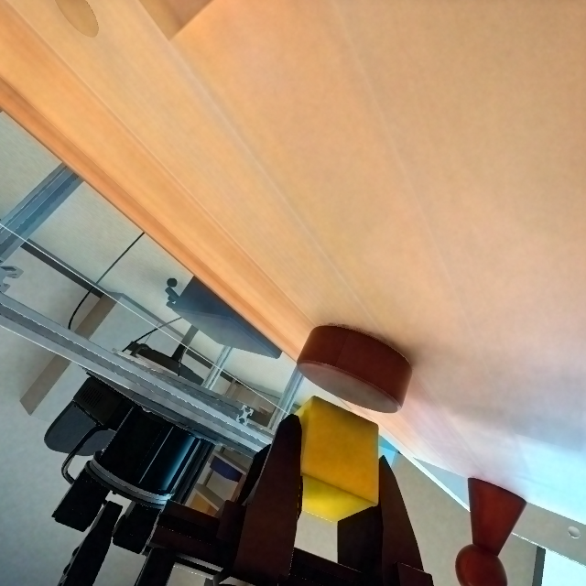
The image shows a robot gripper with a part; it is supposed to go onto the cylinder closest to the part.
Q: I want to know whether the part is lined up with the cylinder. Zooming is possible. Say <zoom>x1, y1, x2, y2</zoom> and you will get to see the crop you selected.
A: <zoom>230, 320, 440, 530</zoom>
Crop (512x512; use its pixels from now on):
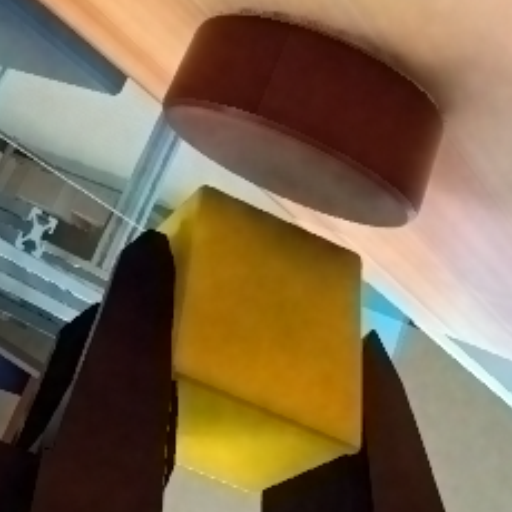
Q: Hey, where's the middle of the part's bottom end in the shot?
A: [240, 253]
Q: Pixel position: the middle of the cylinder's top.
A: [279, 170]
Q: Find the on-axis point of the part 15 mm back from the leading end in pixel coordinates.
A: [229, 341]
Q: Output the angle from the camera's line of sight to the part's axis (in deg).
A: 60
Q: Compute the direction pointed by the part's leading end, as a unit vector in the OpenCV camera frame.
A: [0.19, -0.63, 0.76]
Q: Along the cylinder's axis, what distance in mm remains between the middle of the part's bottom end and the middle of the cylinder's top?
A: 12 mm
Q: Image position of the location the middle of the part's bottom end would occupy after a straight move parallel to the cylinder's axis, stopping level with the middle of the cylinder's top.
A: [266, 188]
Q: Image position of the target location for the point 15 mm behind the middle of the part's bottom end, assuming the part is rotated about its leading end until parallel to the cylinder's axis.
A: [205, 342]
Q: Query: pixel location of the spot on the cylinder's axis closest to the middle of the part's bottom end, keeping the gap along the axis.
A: [251, 242]
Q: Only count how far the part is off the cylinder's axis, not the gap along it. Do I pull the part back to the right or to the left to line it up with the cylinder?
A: right
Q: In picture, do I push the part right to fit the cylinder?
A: Yes
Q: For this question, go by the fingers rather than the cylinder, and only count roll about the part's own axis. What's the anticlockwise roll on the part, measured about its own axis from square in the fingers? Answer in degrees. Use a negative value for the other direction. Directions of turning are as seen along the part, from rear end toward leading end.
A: 0
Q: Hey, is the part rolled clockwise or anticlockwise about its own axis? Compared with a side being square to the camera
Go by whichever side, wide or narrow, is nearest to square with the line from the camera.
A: Clockwise
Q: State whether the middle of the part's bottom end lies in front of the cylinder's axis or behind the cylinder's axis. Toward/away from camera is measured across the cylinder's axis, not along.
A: Behind
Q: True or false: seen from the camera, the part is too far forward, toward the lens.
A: False
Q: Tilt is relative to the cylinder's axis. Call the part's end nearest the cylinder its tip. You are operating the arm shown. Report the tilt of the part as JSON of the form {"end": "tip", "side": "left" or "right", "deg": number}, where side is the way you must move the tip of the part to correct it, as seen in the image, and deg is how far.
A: {"end": "tip", "side": "right", "deg": 13}
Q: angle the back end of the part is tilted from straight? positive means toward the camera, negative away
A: +24°
